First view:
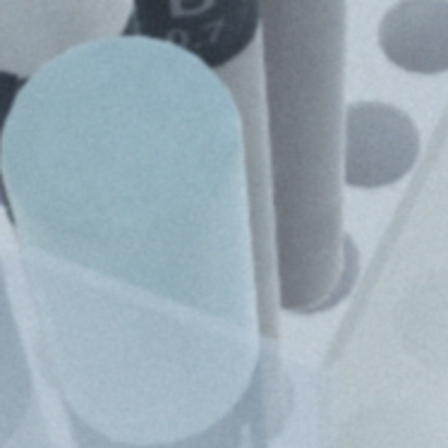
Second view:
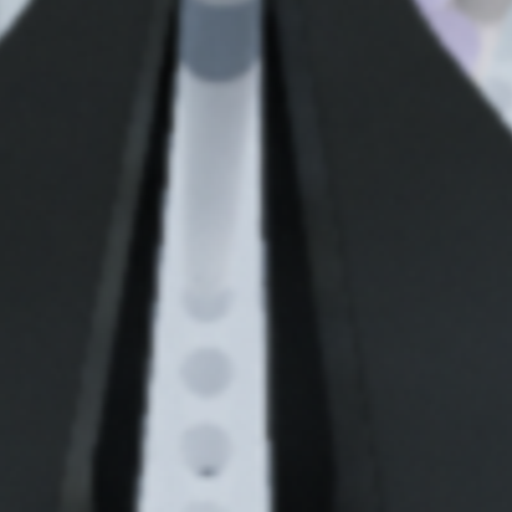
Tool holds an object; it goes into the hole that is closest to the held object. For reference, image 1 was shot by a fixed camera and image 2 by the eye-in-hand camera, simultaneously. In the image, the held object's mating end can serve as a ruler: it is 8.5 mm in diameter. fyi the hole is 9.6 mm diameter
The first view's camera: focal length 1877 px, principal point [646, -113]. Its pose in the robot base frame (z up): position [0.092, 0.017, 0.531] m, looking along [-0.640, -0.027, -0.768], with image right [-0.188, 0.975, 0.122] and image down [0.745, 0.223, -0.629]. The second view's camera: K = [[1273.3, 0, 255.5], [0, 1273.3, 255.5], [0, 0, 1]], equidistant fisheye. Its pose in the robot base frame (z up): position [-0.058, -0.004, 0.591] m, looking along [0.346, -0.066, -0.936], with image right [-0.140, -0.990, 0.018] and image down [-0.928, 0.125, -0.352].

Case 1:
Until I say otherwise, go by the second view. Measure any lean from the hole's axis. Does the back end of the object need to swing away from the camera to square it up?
Yes

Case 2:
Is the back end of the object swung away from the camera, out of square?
No

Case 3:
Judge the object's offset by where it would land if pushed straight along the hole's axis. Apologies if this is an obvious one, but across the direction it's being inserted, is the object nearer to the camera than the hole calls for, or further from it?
further

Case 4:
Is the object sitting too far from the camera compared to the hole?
Yes
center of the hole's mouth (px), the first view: [306, 265]
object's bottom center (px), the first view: [293, 275]
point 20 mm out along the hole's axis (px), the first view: [302, 148]
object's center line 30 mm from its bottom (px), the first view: [290, 54]
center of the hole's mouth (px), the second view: [207, 296]
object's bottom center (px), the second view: [206, 275]
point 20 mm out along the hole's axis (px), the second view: [205, 257]
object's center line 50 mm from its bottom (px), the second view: [210, 188]
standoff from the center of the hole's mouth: 3 mm
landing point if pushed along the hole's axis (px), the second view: [206, 281]
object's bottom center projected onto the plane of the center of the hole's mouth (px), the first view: [294, 292]

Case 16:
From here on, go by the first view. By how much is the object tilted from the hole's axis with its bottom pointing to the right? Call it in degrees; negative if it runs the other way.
-1

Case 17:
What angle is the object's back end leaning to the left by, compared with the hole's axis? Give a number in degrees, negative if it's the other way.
-1

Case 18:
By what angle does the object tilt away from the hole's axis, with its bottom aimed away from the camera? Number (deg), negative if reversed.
-6

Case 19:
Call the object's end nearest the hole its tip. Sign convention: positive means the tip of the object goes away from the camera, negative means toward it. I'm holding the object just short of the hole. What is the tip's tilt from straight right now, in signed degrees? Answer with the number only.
-6
